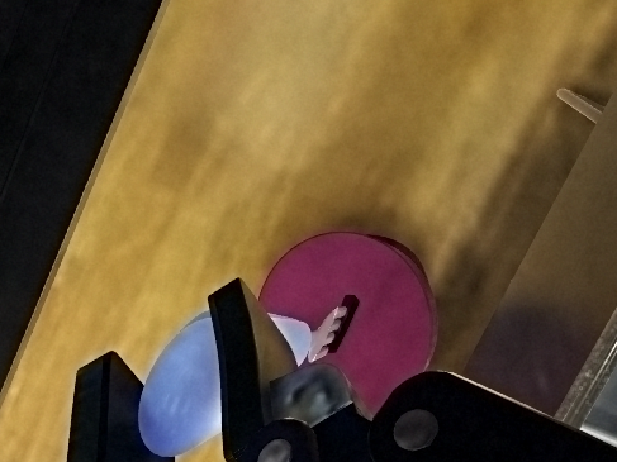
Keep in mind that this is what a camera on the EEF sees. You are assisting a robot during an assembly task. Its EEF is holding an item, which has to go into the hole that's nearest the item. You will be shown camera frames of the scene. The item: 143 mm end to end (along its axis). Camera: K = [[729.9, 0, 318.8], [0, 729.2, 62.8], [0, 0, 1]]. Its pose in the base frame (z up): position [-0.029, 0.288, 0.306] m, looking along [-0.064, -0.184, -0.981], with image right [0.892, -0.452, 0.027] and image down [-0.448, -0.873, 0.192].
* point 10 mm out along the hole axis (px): (336, 324)
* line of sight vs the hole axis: 11°
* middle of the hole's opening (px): (341, 323)
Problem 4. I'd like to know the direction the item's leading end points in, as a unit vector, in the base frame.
[0.01, -0.51, -0.86]
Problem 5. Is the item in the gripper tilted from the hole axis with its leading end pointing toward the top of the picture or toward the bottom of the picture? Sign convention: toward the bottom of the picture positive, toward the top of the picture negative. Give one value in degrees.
-1
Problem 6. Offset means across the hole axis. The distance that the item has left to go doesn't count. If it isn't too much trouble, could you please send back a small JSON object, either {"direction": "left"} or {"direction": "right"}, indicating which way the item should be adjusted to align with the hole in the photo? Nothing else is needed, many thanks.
{"direction": "left"}
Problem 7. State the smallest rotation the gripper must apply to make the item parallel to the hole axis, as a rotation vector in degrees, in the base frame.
[-1, 1, 0]
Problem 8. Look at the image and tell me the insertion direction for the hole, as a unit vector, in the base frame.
[0.00, -0.52, -0.86]
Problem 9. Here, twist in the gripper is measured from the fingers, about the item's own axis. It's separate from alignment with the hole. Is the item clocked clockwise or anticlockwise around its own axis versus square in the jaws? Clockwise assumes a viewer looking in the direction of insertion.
anticlockwise
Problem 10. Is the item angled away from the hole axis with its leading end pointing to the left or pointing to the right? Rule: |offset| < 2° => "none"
none
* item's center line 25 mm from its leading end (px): (319, 336)
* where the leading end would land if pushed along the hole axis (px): (348, 326)
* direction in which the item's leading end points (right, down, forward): [0.22, 0.27, 0.94]
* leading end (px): (334, 330)
